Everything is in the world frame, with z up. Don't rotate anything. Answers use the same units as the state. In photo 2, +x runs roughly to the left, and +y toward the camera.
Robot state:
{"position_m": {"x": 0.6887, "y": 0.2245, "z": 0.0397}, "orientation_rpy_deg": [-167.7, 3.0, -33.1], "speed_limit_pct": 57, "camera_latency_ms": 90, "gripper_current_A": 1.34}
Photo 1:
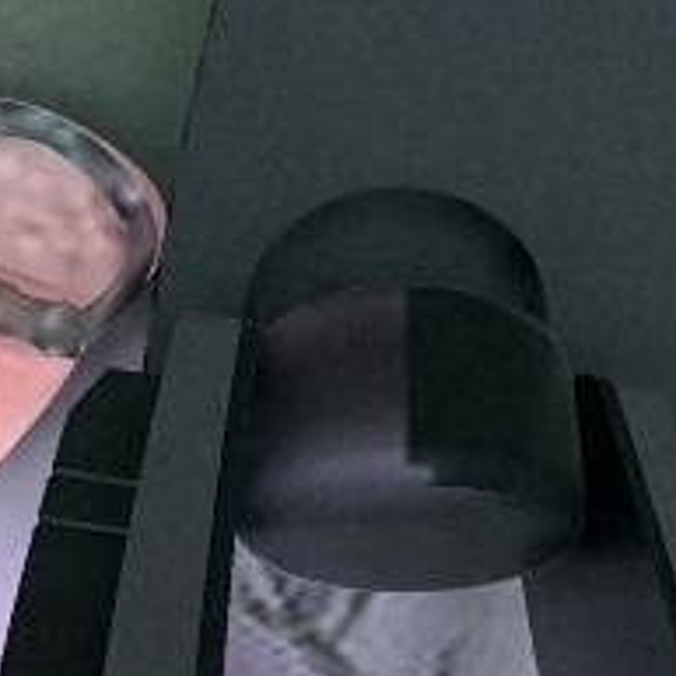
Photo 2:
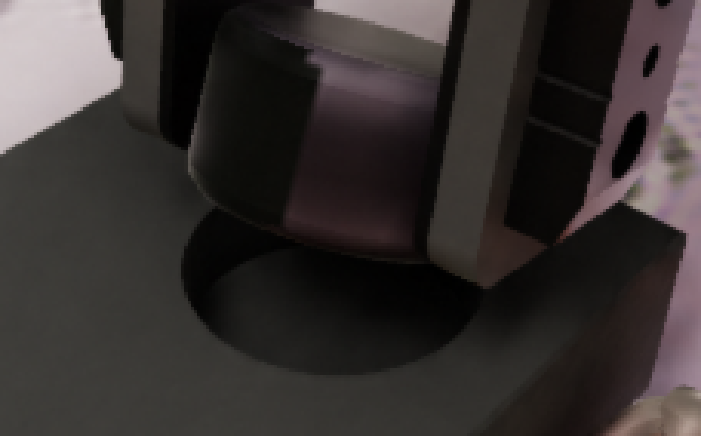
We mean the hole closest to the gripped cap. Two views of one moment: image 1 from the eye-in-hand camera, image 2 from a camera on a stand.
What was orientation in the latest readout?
[-167.7, 3.0, -33.1]

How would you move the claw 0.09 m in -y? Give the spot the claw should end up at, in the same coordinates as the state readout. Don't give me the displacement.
{"x": 0.6887, "y": 0.1345, "z": 0.0397}

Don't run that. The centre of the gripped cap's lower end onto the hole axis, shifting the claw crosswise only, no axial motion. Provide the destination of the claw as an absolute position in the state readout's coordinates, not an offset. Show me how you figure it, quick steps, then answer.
Now at {"x": 0.6887, "y": 0.2245, "z": 0.0397}
Move by {"x": -0.0007, "y": 0.0005, "z": 0.0000}
x: 0.6887 - 0.0007 = 0.6880
y: 0.2245 + 0.0005 = 0.2250
z: 0.0397 + 0.0000 = 0.0397
Answer: {"x": 0.6880, "y": 0.2250, "z": 0.0397}
